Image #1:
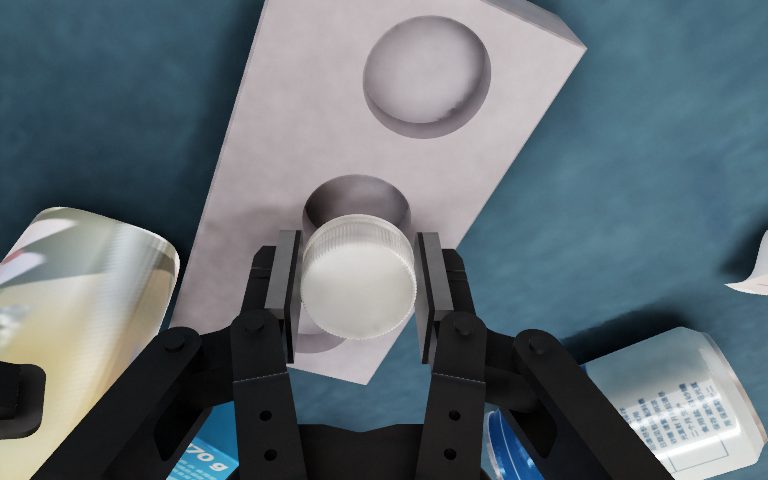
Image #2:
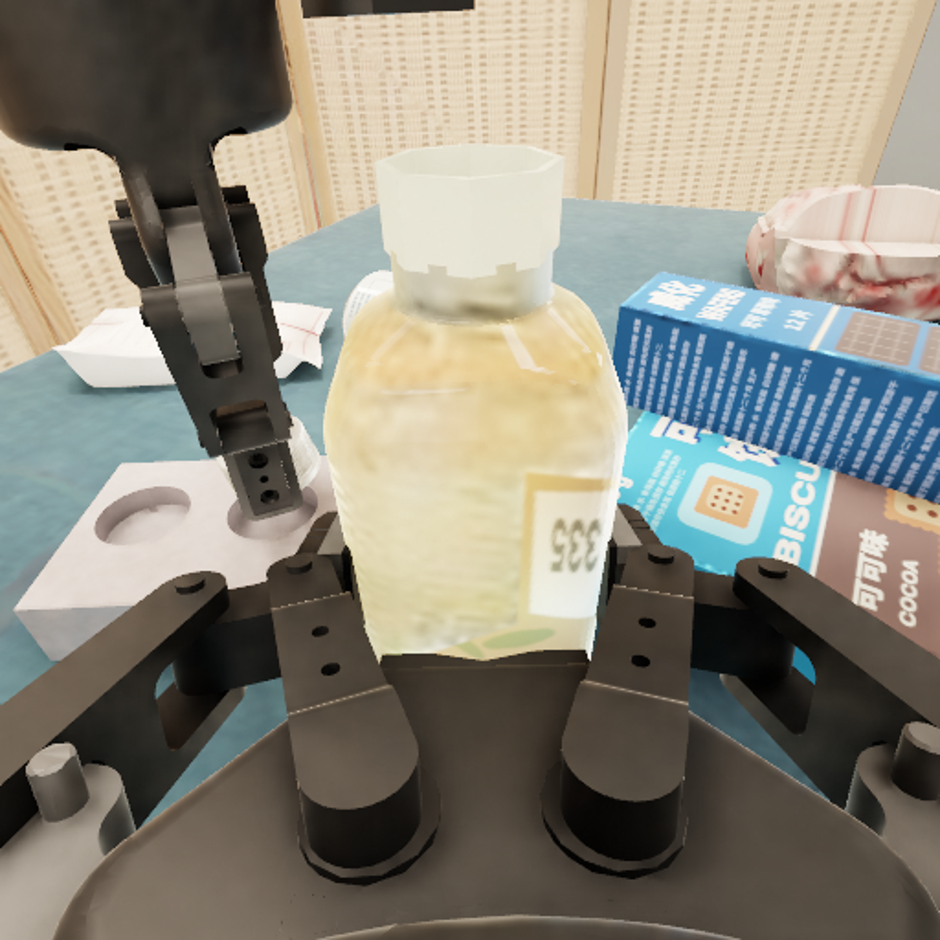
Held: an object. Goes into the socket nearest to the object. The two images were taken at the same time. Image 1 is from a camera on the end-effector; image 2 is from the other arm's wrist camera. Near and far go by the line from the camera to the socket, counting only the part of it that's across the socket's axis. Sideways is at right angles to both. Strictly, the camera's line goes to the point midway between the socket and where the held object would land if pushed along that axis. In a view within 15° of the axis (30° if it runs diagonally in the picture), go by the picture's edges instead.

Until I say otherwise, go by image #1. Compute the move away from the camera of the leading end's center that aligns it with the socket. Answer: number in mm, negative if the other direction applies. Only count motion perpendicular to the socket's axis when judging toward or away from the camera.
-6
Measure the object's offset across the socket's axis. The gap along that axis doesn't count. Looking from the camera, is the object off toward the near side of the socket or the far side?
Far side
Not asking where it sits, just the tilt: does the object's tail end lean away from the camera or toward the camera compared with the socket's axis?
Toward
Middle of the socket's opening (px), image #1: [357, 220]
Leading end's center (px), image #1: [358, 264]
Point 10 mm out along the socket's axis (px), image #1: [357, 238]
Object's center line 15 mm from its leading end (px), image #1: [358, 289]
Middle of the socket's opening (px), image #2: [273, 508]
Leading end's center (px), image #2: [277, 473]
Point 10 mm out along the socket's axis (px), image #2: [267, 490]
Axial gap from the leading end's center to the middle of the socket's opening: 17 mm
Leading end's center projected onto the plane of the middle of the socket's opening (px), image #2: [286, 504]
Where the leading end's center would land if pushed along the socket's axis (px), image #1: [358, 233]
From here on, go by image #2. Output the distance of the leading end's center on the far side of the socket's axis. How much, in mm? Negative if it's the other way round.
0
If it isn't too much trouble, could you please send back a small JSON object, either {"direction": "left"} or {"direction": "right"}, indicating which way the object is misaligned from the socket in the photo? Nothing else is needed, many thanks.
{"direction": "right"}
